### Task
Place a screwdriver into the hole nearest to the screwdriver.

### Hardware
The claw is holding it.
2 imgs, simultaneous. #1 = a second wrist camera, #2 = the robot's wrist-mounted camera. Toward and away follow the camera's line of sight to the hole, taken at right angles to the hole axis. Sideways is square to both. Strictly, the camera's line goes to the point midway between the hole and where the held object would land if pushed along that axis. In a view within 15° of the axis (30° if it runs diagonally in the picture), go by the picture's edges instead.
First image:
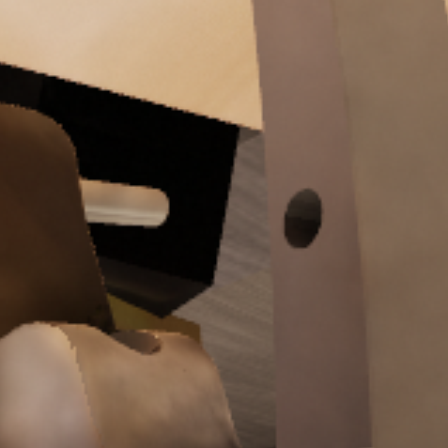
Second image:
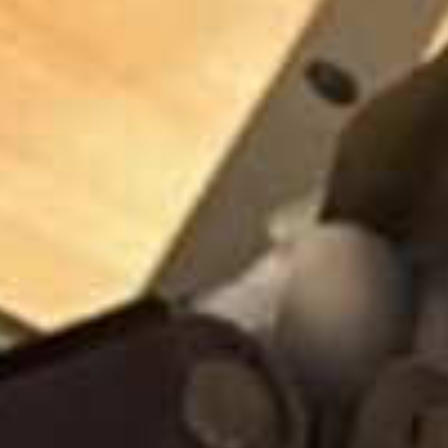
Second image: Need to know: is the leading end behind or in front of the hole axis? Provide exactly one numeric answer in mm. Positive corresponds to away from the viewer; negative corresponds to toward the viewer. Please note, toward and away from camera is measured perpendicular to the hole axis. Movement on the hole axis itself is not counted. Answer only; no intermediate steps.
-2.5

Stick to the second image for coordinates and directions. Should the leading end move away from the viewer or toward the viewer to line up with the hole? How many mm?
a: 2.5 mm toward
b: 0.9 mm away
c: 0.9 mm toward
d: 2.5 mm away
d

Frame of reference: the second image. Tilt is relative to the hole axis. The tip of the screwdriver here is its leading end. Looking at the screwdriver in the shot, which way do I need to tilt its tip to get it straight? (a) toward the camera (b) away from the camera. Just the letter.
a

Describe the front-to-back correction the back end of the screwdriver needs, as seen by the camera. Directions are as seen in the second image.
Leaning away from the camera

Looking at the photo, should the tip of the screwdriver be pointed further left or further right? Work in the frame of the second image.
It should be pointed further right.

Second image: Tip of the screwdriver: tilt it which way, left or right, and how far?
16° to the right
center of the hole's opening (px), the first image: (302, 218)
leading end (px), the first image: (157, 208)
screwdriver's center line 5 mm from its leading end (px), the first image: (126, 205)
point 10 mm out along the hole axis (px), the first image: (239, 206)
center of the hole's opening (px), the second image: (195, 327)
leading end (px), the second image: (283, 231)
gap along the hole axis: 22.3 mm
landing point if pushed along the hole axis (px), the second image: (192, 345)
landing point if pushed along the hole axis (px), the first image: (306, 236)

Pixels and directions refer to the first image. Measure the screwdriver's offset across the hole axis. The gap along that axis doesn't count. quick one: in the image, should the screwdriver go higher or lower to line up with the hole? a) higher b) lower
a

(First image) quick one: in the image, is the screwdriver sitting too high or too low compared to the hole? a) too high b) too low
b

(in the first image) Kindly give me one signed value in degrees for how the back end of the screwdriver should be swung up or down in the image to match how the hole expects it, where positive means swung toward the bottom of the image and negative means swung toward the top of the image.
-4°

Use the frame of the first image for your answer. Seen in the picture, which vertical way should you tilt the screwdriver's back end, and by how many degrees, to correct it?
Up, 4°

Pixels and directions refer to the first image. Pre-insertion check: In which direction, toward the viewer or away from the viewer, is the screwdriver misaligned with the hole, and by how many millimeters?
Toward the viewer, 1.7 mm

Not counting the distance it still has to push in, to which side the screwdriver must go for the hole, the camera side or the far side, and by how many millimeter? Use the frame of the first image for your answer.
To the far side, 1.7 mm.
